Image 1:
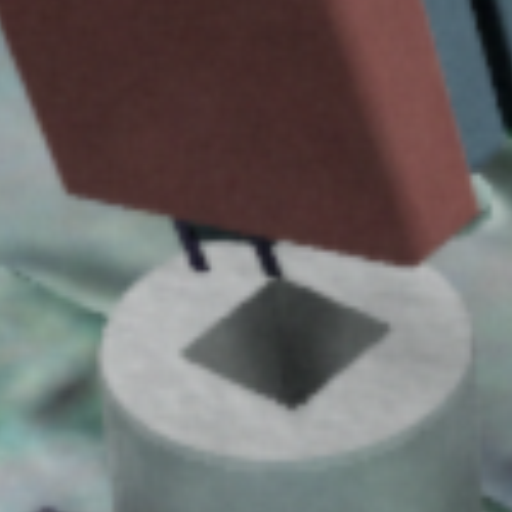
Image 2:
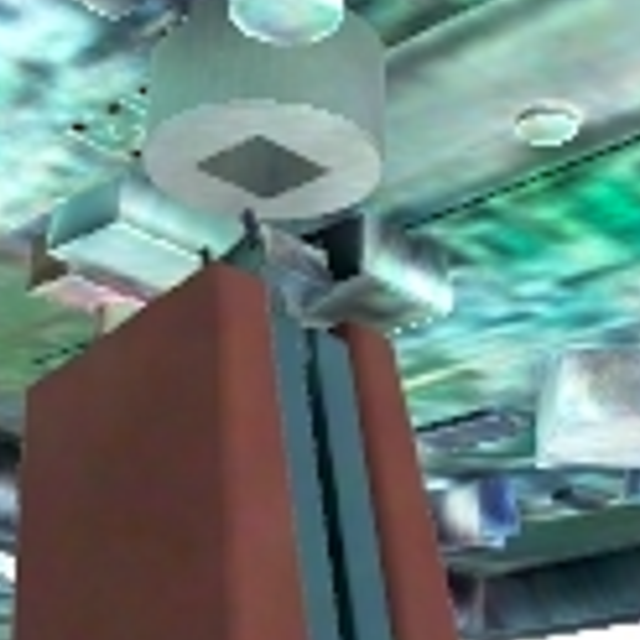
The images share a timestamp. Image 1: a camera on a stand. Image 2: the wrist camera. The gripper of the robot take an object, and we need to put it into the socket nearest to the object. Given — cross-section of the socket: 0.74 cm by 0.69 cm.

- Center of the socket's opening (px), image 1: (285,341)
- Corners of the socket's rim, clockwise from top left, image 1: (175,355), (277,274), (396,327), (294,410)
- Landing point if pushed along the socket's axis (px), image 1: (288,341)
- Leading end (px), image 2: (259,245)
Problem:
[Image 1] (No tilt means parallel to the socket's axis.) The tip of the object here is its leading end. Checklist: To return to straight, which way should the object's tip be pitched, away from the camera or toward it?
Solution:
The tip should be pitched 12.1° away from the camera.
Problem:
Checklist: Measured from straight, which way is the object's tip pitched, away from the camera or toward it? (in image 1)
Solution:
The tip is pitched 12.1° toward the camera.
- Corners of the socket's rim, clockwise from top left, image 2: (191,165), (258,134), (334,171), (267,200)
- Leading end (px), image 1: (280,237)
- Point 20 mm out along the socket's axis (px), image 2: (251,440)
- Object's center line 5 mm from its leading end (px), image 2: (272,301)
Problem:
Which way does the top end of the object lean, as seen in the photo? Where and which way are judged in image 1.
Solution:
Left
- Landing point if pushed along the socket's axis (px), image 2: (262,169)
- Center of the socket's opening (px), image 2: (262,168)
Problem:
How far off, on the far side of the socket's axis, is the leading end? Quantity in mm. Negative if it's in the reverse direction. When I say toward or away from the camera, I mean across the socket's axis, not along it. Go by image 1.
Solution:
0.0
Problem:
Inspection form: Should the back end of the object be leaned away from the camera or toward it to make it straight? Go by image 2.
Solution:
The back end should be leaned 16.4° away from the camera.
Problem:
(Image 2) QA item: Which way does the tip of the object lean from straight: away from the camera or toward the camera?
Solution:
The tip leans 16.4° away from the camera.
